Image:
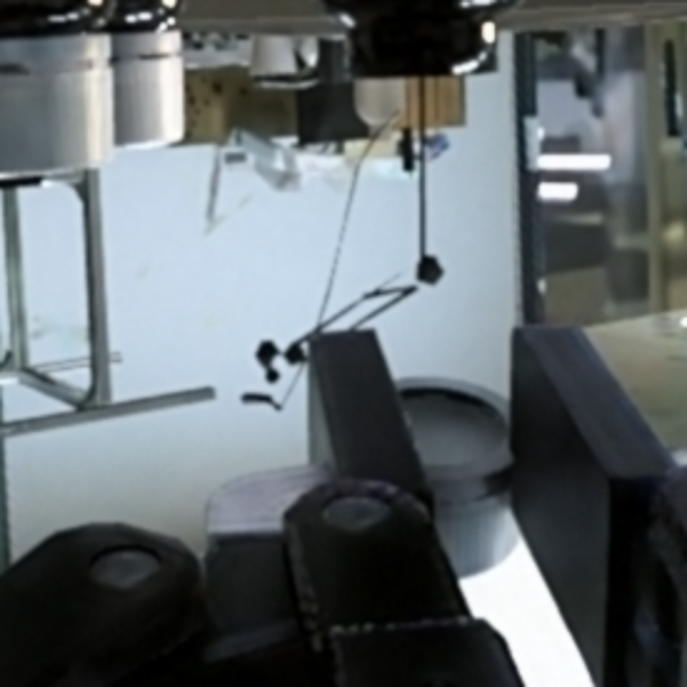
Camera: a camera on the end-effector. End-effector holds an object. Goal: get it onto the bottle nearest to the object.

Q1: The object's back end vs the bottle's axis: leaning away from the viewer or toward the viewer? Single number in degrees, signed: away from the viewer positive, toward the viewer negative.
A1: 17

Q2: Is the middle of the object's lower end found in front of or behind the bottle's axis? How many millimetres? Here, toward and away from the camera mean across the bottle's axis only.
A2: Can't tell exactly from this view: somewhere between 3 mm in front and 26 mm behind. I'd look again from closer, or from another side.

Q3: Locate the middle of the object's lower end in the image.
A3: (433, 423)

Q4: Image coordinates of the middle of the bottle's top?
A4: (422, 74)

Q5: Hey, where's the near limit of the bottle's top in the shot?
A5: (422, 77)

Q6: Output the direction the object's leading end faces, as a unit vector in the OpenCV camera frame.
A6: [-0.01, -0.93, -0.37]

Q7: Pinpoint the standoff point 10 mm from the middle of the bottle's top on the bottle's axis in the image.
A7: (425, 169)

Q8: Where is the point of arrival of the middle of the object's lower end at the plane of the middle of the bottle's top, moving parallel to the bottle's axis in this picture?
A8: (420, 72)

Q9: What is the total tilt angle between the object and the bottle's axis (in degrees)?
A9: 18 deg
